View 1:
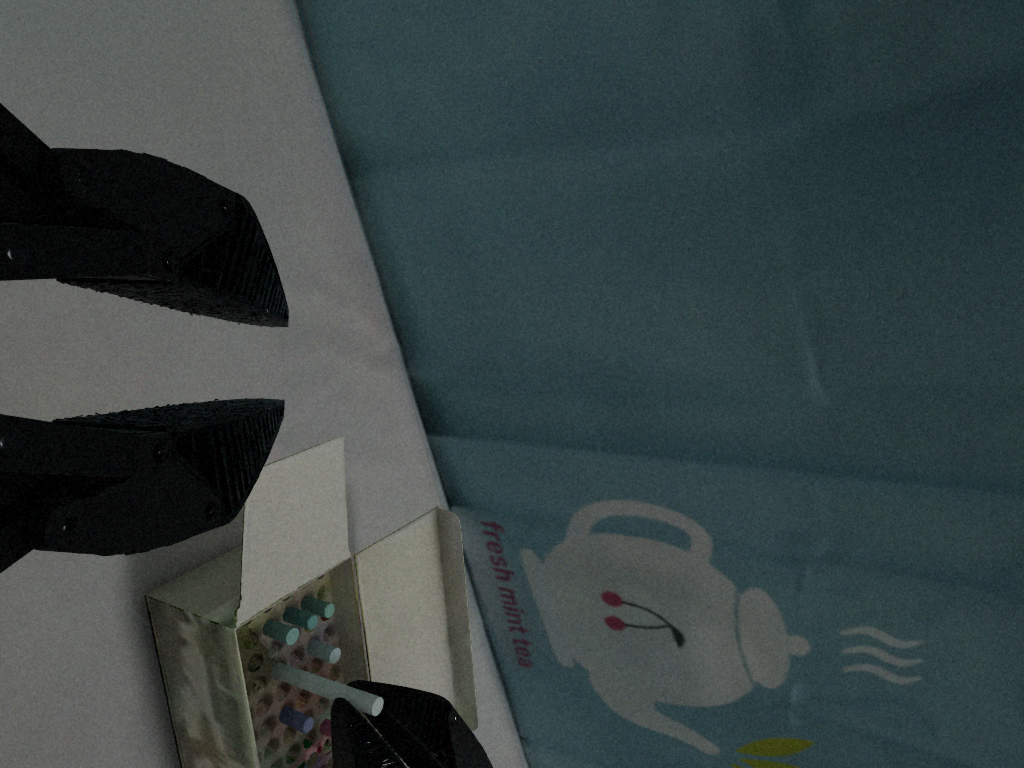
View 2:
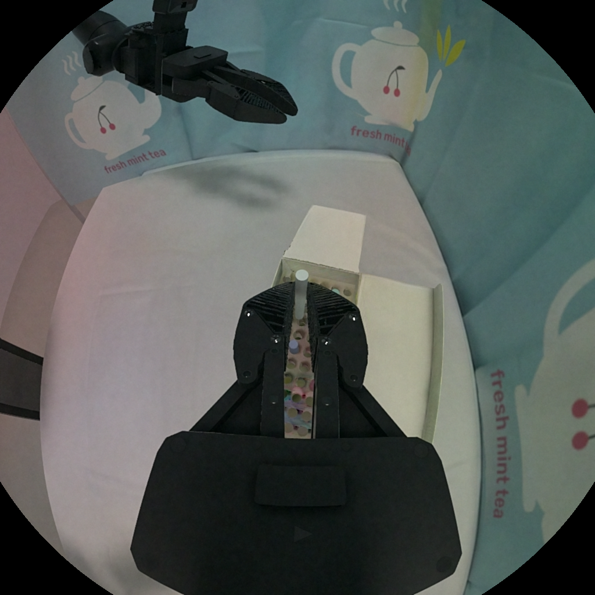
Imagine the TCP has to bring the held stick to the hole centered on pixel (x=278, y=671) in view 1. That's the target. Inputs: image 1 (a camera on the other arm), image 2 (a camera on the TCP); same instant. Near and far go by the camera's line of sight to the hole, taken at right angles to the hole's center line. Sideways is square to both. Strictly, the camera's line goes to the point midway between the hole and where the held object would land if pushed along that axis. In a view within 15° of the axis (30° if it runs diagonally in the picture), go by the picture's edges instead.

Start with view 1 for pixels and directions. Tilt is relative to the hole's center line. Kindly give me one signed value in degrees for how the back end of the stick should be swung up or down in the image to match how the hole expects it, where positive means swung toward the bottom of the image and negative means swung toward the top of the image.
+1.8°
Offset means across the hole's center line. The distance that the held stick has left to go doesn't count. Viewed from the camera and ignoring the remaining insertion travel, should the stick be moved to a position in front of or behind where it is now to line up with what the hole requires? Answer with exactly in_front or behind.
behind
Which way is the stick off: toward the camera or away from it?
Toward the camera, 5.2 mm.
